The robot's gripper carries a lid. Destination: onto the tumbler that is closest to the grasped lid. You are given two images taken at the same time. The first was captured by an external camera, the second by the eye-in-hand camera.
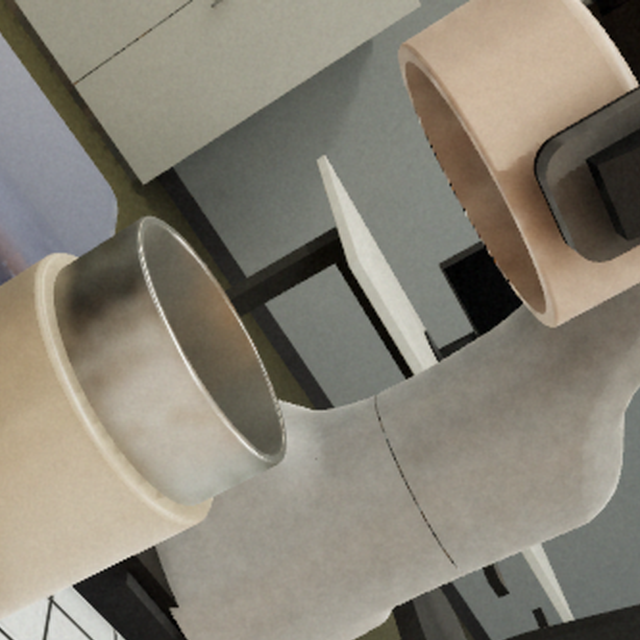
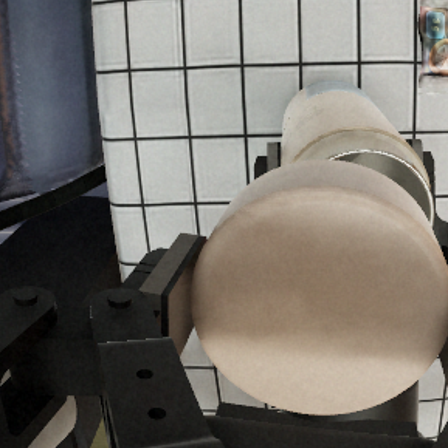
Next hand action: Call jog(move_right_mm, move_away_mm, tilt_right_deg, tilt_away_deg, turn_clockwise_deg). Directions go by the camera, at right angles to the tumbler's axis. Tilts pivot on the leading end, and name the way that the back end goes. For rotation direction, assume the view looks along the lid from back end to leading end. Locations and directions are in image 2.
jog(15.8, 11.8, 5, 3, 0)
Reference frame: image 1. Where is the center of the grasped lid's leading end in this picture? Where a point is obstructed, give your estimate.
[473, 190]
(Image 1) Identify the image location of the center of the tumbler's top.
[218, 338]
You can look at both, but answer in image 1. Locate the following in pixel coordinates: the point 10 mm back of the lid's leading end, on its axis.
[520, 163]
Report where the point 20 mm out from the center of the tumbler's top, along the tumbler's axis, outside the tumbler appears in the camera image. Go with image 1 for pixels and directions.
[305, 288]
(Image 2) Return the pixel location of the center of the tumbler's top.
[362, 220]
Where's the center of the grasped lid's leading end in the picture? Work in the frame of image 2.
[323, 270]
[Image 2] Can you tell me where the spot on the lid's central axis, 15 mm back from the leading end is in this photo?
[322, 295]
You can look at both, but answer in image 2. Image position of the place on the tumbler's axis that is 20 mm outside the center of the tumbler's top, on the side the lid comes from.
[369, 241]
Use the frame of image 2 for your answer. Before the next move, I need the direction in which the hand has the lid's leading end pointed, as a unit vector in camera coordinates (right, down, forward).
[0.03, -0.25, 0.97]
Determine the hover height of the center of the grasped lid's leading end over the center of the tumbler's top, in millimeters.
56
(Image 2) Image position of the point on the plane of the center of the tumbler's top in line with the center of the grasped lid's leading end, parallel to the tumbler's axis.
[314, 201]
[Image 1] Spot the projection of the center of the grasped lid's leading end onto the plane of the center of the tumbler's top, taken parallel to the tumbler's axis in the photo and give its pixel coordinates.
[235, 325]
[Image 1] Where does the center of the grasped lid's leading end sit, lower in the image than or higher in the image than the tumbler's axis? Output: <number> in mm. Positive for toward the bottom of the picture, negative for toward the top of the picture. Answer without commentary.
-1
